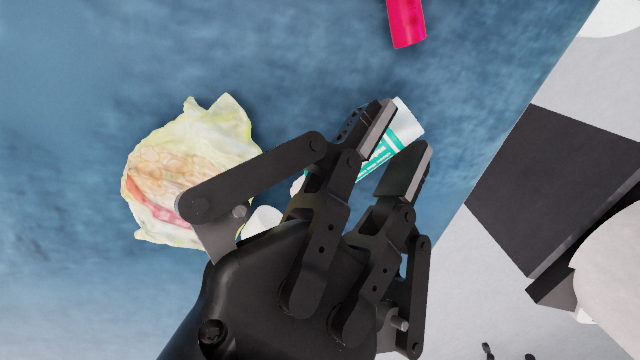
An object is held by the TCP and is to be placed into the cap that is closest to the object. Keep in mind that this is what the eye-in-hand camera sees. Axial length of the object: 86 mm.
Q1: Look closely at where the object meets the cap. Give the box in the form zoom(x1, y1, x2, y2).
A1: zoom(220, 160, 330, 270)
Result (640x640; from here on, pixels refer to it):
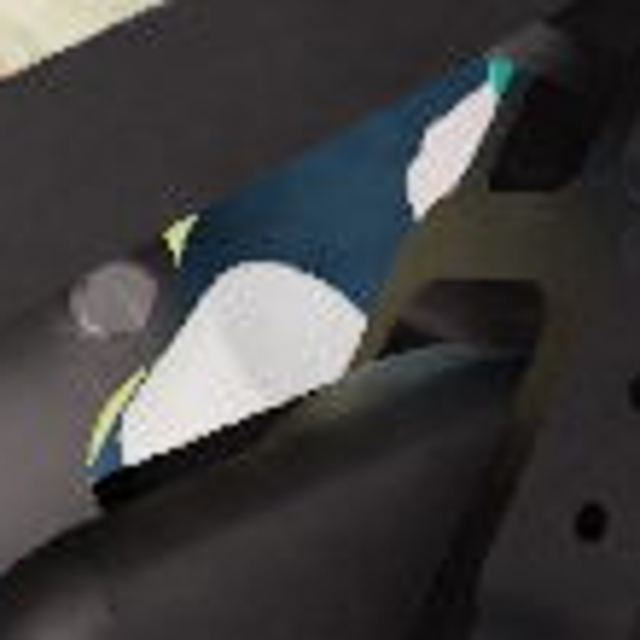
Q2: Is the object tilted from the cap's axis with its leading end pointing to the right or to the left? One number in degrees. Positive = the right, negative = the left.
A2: -12
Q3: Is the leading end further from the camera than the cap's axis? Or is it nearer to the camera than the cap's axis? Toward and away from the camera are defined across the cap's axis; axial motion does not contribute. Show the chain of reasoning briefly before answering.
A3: Leading end at (464, 226), cap at (306, 340)
Gap along the axis ≈ 28.2 mm
Pushed straight in, it lands at (335, 385)
Its miss has a component of 16.7 px nearer to the camera
Scale that way ≈ 4.88 px/mm
Offset = 16.7 / 4.88 = 3.4 mm
Final answer: nearer
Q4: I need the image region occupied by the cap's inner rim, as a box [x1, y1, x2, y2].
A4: [222, 272, 384, 413]
